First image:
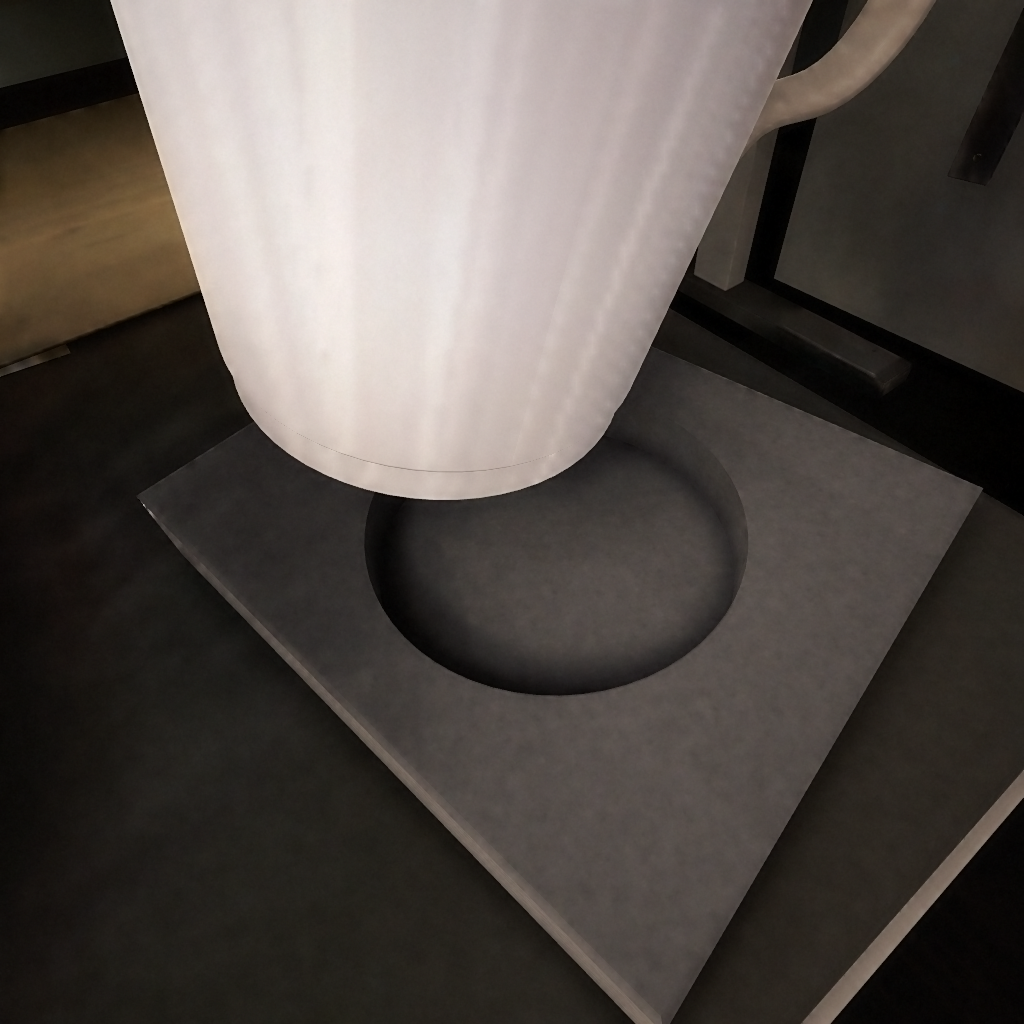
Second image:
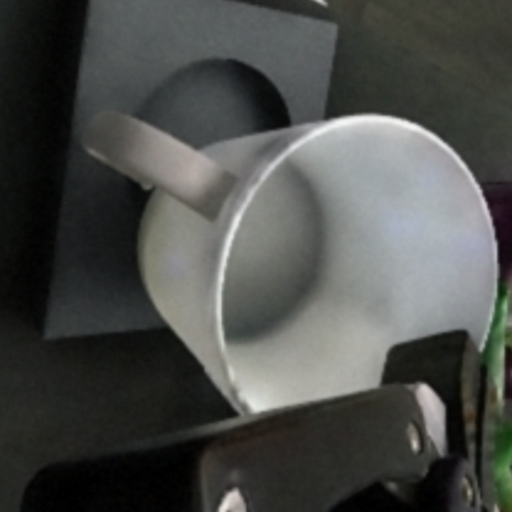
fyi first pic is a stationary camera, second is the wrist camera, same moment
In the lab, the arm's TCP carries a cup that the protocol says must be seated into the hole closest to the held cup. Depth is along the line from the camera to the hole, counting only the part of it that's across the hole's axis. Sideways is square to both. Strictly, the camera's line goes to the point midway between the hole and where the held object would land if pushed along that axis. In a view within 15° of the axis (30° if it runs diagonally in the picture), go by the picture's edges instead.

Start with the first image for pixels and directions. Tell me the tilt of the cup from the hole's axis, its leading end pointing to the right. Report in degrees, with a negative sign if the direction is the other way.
-12
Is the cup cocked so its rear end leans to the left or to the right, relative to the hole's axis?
right
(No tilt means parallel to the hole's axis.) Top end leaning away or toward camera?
toward
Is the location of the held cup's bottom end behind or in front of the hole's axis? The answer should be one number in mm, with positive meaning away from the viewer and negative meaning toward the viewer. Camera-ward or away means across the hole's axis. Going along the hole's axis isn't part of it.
19.2
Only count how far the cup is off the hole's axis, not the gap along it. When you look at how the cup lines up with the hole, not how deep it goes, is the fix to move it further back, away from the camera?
No
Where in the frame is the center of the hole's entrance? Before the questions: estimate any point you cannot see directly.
x=550, y=512
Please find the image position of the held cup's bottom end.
x=433, y=352
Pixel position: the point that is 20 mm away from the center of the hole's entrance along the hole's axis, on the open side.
x=548, y=428
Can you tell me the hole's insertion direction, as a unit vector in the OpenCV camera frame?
[0.07, 0.64, 0.77]
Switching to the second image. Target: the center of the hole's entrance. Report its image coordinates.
x=214, y=151
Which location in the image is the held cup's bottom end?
x=232, y=238
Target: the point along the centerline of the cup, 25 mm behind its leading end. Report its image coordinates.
x=264, y=248
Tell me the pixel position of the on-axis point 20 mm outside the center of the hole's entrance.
x=241, y=162
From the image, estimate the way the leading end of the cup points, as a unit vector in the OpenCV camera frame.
[-0.46, 0.05, 0.89]
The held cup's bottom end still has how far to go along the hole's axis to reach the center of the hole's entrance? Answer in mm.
22.5 mm
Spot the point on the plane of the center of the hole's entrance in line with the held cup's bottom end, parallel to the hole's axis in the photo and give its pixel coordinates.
x=203, y=219
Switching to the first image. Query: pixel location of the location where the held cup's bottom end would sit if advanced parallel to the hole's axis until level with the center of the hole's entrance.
x=452, y=447
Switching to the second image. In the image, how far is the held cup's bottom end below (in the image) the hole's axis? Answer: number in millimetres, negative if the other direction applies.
23.7
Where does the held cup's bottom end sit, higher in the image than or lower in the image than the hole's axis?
lower
